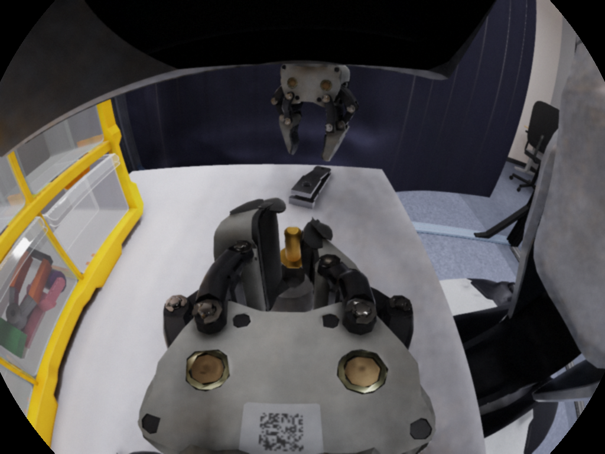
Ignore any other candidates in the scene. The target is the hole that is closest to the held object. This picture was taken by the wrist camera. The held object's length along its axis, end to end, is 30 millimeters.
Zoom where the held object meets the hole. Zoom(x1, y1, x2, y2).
zoom(220, 180, 350, 310)
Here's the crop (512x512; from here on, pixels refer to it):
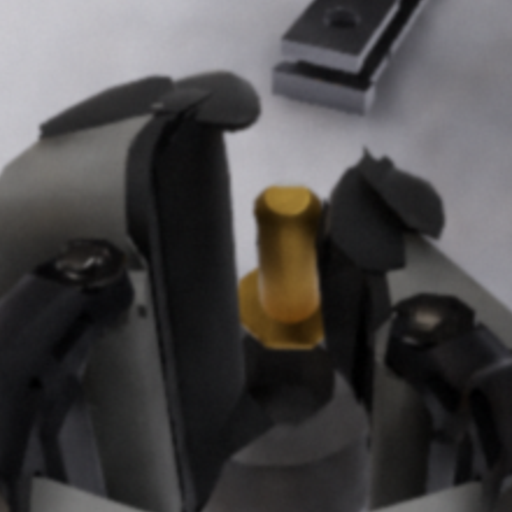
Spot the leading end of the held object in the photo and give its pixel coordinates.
(290, 305)
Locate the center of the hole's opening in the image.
(276, 375)
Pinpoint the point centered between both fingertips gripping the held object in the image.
(288, 212)
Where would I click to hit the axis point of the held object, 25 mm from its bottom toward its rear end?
(287, 215)
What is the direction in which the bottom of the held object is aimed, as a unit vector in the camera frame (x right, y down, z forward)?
[-0.02, 0.64, 0.77]
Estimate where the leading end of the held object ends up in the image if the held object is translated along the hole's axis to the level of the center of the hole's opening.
(289, 374)
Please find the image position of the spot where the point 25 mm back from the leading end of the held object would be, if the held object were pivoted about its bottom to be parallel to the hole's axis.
(290, 195)
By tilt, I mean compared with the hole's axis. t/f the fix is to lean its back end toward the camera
false
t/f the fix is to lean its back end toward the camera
false
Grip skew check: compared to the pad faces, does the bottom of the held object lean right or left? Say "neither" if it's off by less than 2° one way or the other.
neither
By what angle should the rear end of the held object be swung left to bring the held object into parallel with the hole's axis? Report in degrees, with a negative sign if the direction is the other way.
-1
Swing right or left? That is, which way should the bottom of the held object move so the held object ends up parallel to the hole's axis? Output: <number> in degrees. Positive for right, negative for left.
-1
